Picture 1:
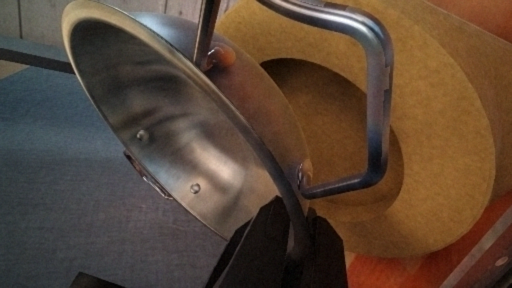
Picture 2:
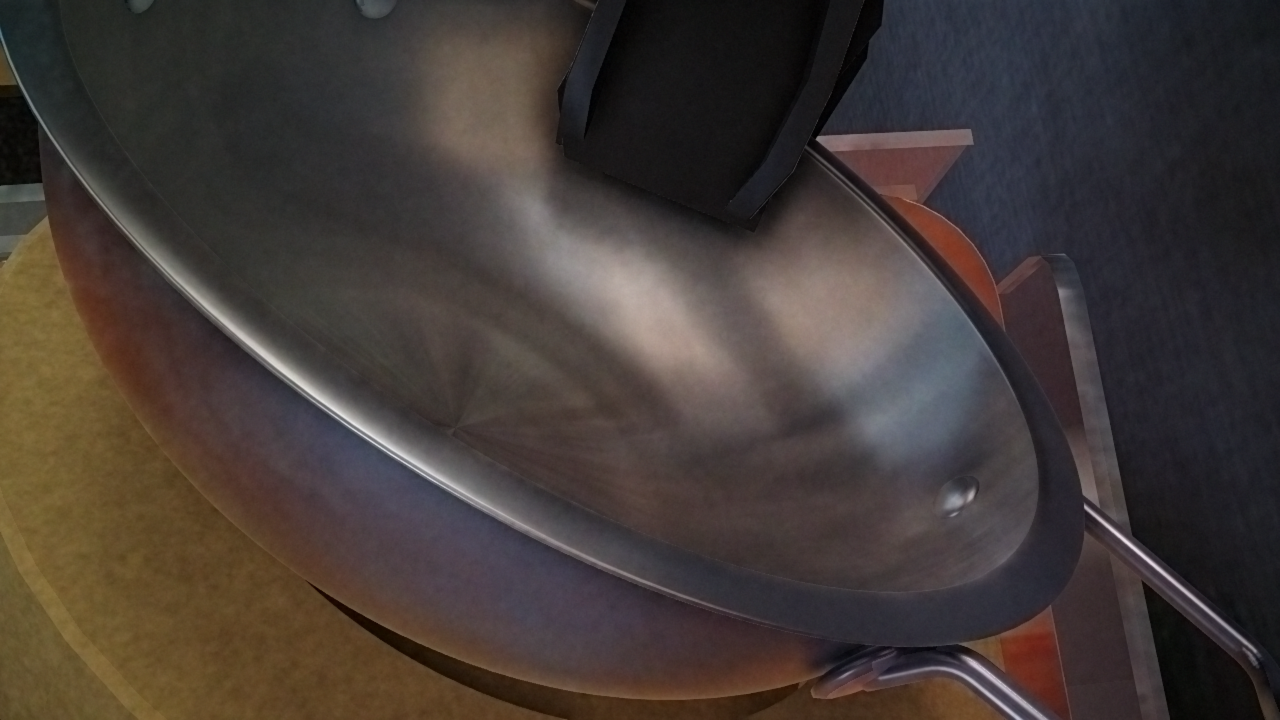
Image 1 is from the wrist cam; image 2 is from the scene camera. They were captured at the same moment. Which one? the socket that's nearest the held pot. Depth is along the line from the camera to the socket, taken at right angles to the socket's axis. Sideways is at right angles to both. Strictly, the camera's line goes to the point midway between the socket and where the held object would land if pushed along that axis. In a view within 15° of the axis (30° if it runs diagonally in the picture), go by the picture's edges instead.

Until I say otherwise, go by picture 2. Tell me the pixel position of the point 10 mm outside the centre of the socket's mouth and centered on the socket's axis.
[581, 381]

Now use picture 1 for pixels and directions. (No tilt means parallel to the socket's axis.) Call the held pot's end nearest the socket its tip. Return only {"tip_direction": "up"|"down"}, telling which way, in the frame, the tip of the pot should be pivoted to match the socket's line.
{"tip_direction": "down"}

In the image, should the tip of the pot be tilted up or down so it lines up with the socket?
down

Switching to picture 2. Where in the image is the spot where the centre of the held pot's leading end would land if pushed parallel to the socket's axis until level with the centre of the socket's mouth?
[394, 549]

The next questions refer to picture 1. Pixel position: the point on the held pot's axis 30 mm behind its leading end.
[175, 163]

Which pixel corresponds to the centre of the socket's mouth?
[300, 150]

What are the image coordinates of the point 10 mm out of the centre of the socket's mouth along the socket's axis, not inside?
[288, 163]

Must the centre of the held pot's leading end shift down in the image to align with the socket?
Yes

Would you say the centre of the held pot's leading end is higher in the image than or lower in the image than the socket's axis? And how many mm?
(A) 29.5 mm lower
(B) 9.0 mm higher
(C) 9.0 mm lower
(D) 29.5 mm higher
D

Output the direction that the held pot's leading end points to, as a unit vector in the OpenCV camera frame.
[0.60, -0.62, 0.50]

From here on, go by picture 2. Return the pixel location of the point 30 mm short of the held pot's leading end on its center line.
[608, 180]

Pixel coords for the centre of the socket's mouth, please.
[548, 444]

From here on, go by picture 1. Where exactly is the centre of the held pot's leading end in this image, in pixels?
[234, 112]

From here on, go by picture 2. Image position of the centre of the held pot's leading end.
[452, 431]

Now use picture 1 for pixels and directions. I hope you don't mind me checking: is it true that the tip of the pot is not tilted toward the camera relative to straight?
No

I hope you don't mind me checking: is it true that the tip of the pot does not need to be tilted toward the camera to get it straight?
Yes

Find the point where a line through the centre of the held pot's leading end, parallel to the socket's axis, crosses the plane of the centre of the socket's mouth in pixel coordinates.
[260, 93]

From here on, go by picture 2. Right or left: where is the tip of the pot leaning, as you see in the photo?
left

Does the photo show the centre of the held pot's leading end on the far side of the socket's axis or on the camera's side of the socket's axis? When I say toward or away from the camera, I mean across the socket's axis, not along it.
Camera's side
